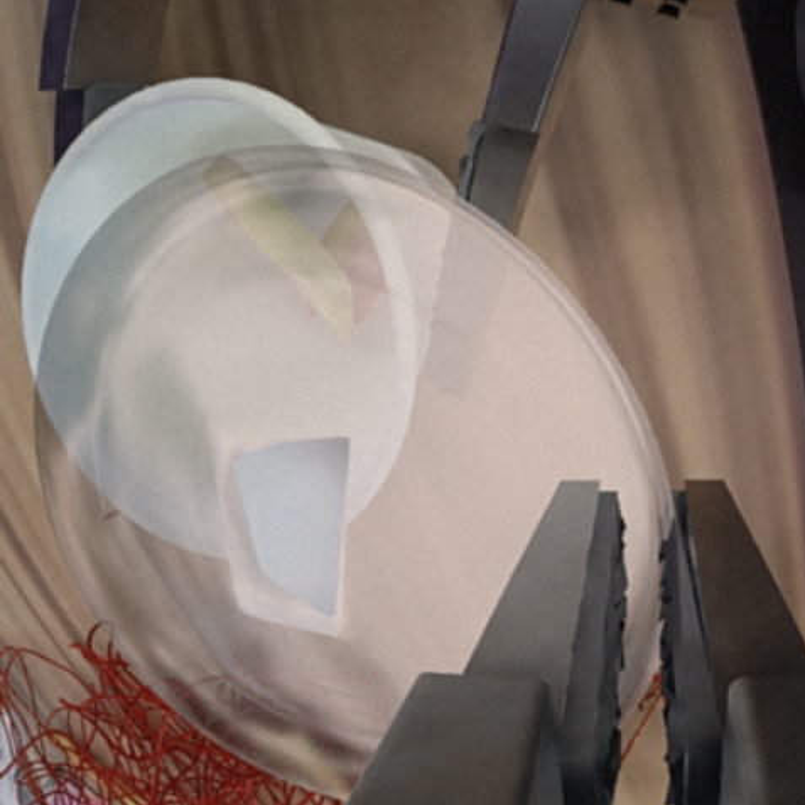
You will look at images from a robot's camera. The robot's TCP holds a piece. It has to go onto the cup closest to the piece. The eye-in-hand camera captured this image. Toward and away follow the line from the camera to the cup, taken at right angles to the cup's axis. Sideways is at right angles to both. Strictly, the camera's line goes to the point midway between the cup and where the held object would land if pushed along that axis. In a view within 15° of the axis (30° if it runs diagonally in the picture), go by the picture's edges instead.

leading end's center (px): [321, 517]
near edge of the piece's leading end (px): [593, 335]
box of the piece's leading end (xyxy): [93, 172, 650, 749]
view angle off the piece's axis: 39°
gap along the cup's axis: 5.3 mm
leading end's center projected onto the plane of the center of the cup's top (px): [334, 497]
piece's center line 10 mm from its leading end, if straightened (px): [293, 561]
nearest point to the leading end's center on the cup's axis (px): [156, 358]
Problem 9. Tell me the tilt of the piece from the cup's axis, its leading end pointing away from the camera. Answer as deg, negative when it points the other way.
-1
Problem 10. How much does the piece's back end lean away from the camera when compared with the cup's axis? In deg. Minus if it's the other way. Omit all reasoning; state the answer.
1
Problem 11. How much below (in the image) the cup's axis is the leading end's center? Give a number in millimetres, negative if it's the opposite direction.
30.7
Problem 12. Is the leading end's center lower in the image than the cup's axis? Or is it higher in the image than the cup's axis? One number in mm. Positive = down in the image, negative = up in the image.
30.7
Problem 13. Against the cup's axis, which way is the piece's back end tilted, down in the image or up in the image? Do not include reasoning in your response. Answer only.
up
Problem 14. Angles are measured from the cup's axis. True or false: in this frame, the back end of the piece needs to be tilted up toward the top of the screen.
False
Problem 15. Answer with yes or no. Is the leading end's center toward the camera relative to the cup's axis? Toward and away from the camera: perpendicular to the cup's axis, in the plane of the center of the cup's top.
yes
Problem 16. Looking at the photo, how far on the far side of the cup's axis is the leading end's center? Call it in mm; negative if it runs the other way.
-4.9
